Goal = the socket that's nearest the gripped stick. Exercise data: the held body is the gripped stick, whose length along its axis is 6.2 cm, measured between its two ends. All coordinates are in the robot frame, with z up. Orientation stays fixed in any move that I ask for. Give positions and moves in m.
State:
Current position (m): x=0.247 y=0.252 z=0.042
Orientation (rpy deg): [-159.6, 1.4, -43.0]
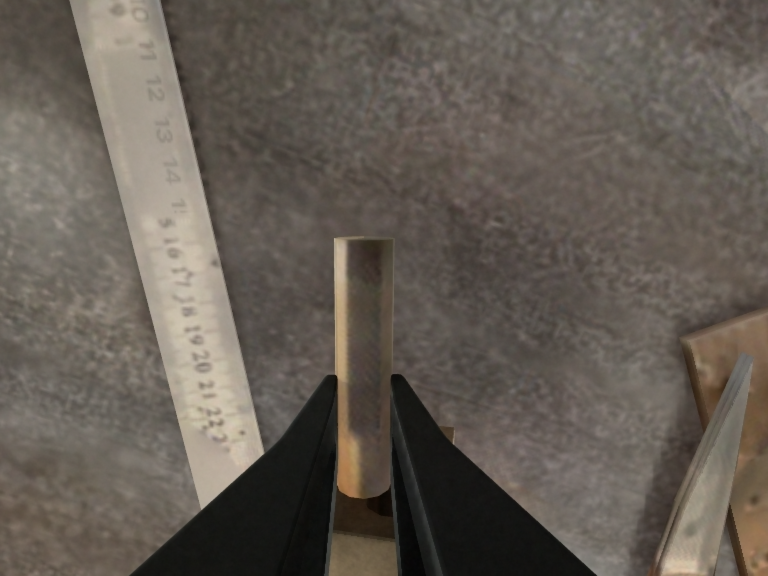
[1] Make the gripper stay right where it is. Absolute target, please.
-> x=0.247 y=0.252 z=0.042
